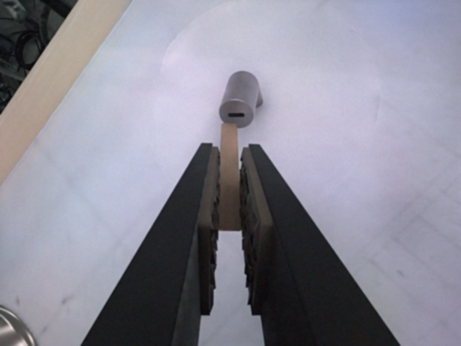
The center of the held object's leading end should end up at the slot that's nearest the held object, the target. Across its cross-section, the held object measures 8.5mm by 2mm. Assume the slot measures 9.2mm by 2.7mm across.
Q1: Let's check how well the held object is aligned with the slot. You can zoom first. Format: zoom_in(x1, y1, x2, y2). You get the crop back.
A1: zoom_in(190, 110, 290, 210)
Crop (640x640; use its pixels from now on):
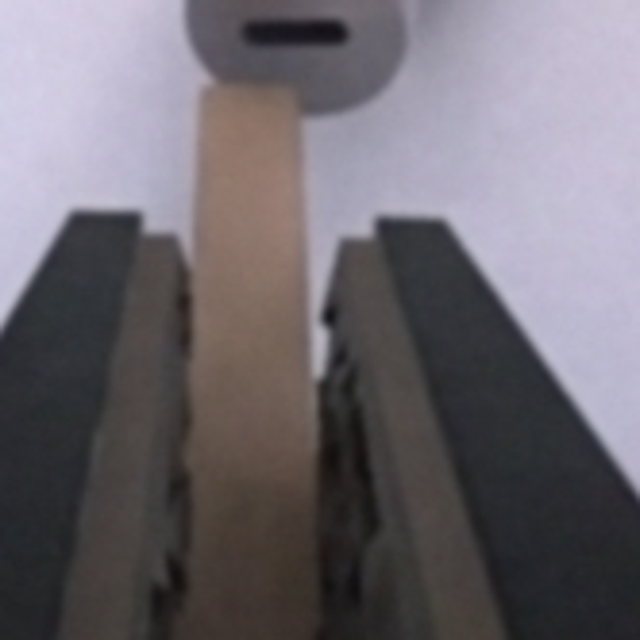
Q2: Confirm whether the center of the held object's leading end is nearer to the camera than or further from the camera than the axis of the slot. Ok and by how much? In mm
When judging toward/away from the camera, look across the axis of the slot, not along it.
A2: 3.9 mm further
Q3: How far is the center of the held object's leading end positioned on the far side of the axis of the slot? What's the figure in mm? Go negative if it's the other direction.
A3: 3.9
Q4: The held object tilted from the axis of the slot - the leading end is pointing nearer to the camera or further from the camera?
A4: Further
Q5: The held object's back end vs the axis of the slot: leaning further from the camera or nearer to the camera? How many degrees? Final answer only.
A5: 11° nearer
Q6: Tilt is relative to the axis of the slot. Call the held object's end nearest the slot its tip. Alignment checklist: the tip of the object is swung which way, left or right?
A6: left
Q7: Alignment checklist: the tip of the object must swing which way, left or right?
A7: right
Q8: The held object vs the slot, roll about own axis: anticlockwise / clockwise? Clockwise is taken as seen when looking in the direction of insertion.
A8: Clockwise
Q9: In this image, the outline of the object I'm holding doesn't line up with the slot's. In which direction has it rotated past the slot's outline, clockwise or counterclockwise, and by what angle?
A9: Clockwise, 12°.
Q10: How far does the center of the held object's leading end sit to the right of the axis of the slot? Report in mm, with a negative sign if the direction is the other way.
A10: -2.4
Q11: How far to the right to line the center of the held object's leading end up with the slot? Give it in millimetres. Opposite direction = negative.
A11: 2.4
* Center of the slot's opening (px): (294, 33)
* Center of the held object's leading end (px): (249, 91)
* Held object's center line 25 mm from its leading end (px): (250, 286)
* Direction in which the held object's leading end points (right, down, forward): [-0.01, -0.72, 0.70]
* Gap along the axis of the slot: 4.0 mm
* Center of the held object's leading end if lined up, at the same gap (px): (286, 64)
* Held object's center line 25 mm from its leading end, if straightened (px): (189, 320)
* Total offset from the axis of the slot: 4.6 mm
